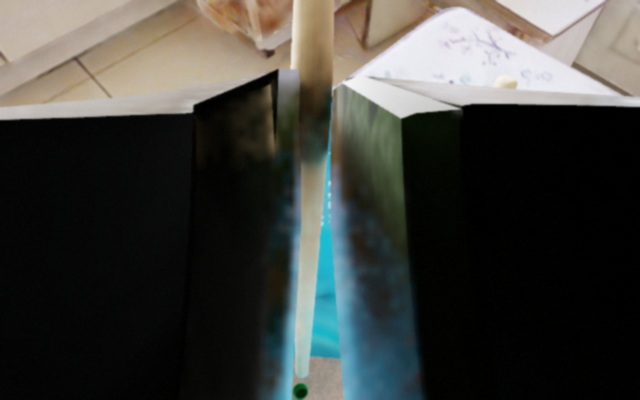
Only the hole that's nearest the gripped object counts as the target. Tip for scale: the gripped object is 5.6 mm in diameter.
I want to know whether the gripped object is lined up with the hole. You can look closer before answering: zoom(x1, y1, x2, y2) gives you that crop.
zoom(260, 300, 360, 400)
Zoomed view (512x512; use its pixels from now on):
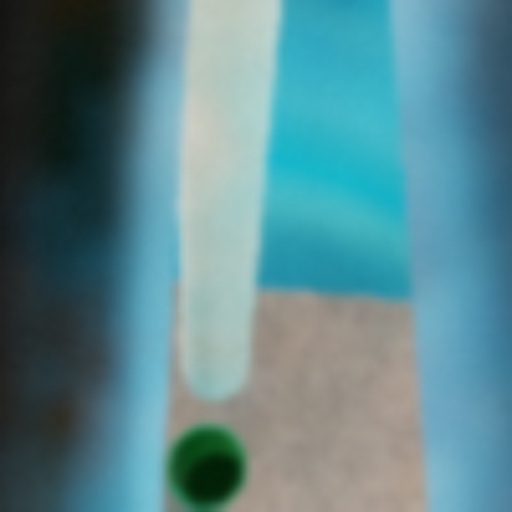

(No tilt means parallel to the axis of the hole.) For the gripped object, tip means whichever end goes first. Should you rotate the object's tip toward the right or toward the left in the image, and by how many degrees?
Toward the right, 4°

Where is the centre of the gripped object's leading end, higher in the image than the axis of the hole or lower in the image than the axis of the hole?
higher

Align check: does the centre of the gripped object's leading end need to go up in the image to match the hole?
no

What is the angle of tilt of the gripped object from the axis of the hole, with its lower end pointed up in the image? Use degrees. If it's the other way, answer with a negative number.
-1
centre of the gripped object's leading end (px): [215, 369]
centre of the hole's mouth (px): [206, 466]
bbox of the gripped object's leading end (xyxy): [182, 335, 247, 403]
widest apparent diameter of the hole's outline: 78 px
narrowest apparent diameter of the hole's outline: 72 px
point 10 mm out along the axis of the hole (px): [199, 450]
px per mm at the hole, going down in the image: 11.1
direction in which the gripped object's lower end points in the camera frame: [-0.04, 0.52, 0.85]

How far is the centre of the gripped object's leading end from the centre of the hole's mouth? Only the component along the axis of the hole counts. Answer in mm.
Hard to tell from nearly end-on: roughly 14 to 40 mm. A look from the side would help.
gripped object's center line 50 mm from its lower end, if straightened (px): [165, 231]
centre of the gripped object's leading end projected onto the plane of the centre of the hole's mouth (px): [235, 425]
